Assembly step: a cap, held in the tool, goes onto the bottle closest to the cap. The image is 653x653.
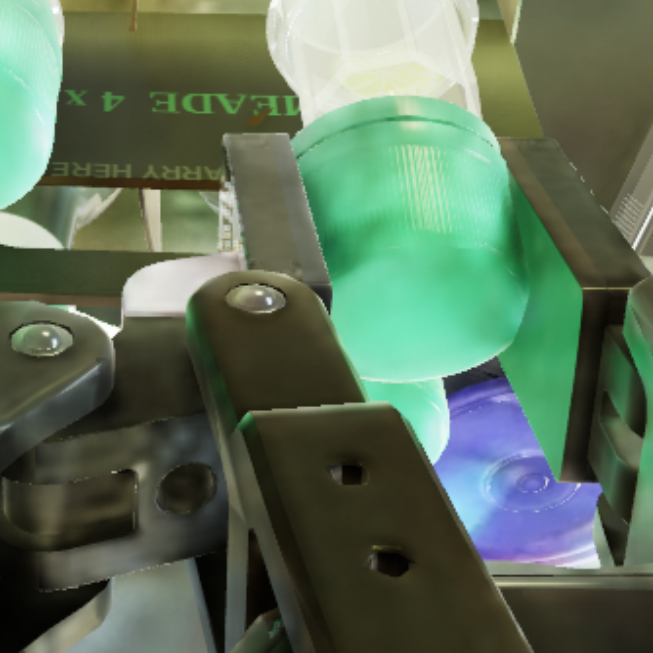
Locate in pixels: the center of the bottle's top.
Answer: (393, 125)

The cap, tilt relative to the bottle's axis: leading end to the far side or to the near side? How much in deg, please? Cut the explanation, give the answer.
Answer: Near side, 8.7°

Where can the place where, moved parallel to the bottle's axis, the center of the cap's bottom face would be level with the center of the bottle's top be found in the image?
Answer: (385, 158)

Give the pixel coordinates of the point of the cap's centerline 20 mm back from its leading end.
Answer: (411, 315)

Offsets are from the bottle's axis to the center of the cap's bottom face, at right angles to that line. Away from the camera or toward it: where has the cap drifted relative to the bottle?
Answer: Away from it

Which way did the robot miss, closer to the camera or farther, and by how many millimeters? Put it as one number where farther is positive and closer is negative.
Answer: +5 mm

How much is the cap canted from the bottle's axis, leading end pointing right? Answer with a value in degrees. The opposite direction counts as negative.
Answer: +1.6

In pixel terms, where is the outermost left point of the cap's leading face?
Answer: (277, 188)

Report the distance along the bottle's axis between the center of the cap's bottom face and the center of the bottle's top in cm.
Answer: 0.2 cm

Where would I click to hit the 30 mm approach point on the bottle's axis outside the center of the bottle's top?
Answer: (434, 318)

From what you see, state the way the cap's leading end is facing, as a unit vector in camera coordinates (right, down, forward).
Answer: [0.01, -0.72, 0.69]

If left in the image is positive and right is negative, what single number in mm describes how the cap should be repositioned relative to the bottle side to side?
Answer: -2 mm
